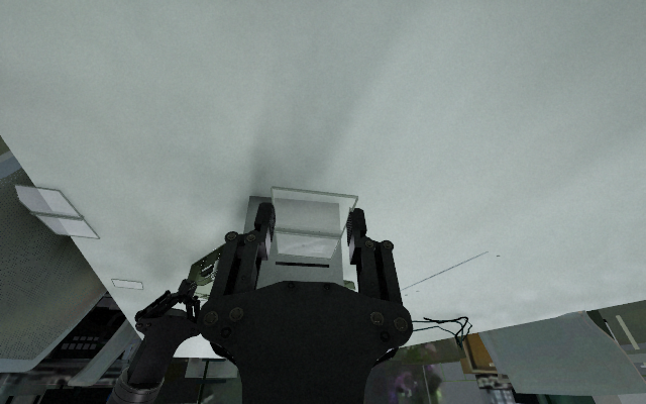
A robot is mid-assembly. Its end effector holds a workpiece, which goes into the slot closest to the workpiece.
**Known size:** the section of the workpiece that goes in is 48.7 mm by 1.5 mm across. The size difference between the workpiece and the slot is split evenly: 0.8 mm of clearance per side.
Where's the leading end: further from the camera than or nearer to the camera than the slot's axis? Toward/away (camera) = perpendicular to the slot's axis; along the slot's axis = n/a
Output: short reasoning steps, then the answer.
Leading end at [304, 256], slot at [302, 264]
Gap along the axis ≈ 13.6 mm
Pushed straight in, it lands at [303, 262]
Its miss has a component of 2.5 px further from the camera
Scale that way ≈ 1.02 px/mm
Offset = 2.5 / 1.02 = 2.5 mm
Answer: Further
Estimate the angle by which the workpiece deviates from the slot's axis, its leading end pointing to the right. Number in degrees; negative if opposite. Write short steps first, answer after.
Leading end at [304, 256]
50 mm back along its center line: [308, 234]
If it were straight, that would be at [312, 229]
The difference has a component of 2.6 px to the left
At about 1.35 px/mm, that's 2.6 / 1.35 = 1.9 mm
Its back end leans asin(1.9 / 50) = 2° that way, so its leading end points to the right
Answer: 2
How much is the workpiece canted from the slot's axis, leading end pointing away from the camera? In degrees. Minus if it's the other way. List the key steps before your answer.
If it were straight, the workpiece would be seen about 24° from end-on
It's seen about 19° from end-on
Its back end leans 24 - 19 = 5° nearer to the camera, so its leading end points further from the camera
Answer: 5
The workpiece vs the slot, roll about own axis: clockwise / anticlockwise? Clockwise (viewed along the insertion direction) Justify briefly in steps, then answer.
Across its leading end, its midline runs from [277, 253] to [331, 259]
Matched to the slot, that would run from [277, 255] to [331, 257]
So it's rolled about 4° clockwise
Answer: Clockwise
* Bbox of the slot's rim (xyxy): [275, 261, 329, 267]
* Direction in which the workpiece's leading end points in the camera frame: [-0.11, 0.50, 0.86]
